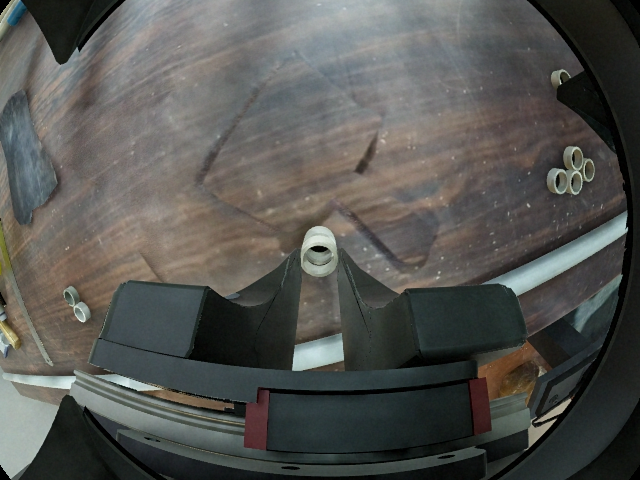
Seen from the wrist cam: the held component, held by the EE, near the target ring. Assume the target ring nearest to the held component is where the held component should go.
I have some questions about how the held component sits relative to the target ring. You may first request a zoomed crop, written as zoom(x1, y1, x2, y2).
zoom(280, 200, 380, 300)
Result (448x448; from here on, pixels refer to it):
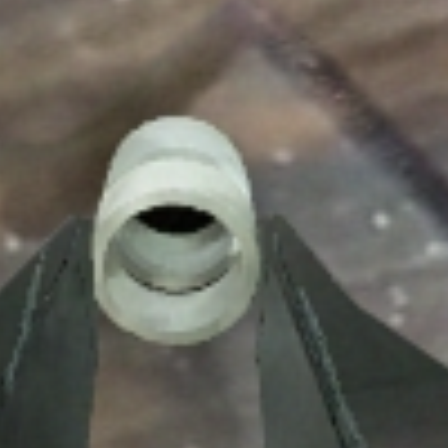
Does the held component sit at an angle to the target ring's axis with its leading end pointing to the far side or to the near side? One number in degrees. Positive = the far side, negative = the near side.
-3.7
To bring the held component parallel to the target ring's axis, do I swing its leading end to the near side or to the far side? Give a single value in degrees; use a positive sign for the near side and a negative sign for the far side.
-3.7
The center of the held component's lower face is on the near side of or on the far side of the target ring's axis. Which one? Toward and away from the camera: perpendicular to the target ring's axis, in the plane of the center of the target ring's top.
near side
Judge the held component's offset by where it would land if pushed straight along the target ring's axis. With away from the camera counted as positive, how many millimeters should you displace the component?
1.6 mm
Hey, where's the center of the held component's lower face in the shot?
(176, 234)
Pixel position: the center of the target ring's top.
(175, 219)
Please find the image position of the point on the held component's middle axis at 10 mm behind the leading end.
(173, 267)
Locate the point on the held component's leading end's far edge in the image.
(171, 307)
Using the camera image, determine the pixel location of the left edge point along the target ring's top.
(98, 214)
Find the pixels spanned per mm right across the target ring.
7.3
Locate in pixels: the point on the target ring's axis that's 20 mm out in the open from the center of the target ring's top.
(172, 272)
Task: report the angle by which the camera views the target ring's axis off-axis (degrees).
19.1
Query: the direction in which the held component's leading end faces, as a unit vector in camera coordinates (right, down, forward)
[0.03, -0.36, 0.93]
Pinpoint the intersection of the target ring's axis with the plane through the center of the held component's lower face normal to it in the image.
(173, 246)
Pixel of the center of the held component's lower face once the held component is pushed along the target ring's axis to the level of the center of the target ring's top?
(177, 208)
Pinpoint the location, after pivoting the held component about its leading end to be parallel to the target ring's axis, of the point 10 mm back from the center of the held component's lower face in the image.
(174, 262)
